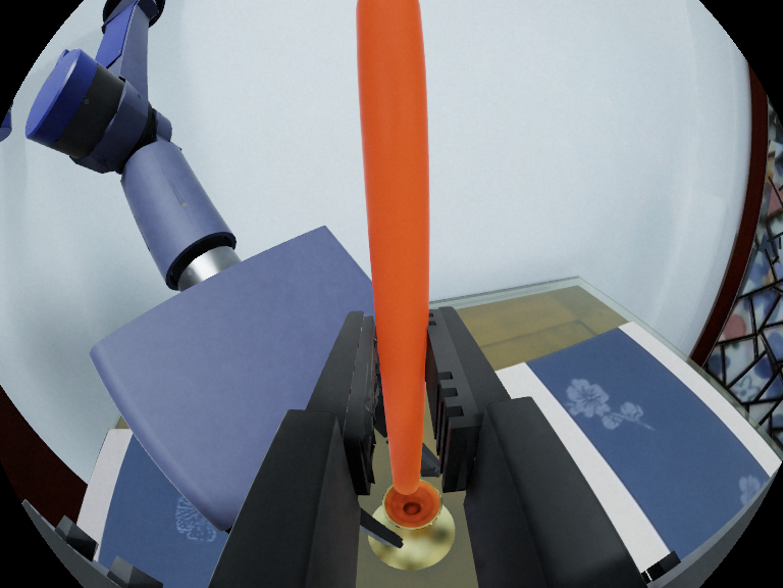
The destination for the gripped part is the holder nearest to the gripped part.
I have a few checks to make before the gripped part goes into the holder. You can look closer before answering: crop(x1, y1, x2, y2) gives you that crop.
crop(310, 420, 470, 580)
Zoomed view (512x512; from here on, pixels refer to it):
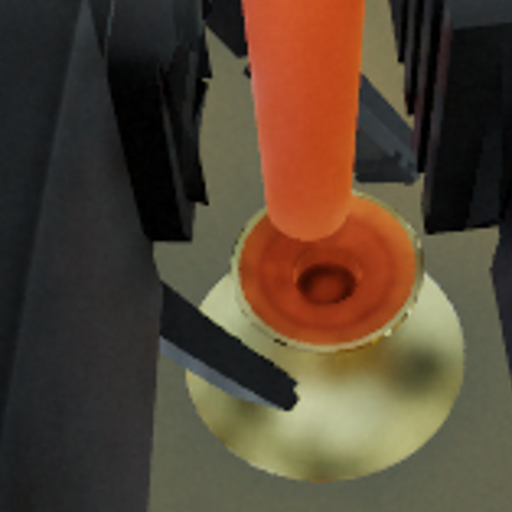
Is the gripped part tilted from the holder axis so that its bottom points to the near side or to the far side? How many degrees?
Far side, 3.7 degrees
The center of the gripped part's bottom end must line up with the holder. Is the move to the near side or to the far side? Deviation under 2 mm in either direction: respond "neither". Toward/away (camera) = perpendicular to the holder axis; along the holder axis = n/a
Far side
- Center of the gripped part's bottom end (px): (308, 205)
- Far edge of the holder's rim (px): (326, 194)
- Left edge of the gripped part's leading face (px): (266, 205)
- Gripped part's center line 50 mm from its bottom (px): (304, 34)
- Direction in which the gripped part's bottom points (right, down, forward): [0.05, 0.84, 0.54]
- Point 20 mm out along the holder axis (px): (327, 226)
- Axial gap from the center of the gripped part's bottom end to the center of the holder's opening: 44 mm
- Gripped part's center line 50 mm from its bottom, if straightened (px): (302, 7)
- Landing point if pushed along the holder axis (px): (310, 298)
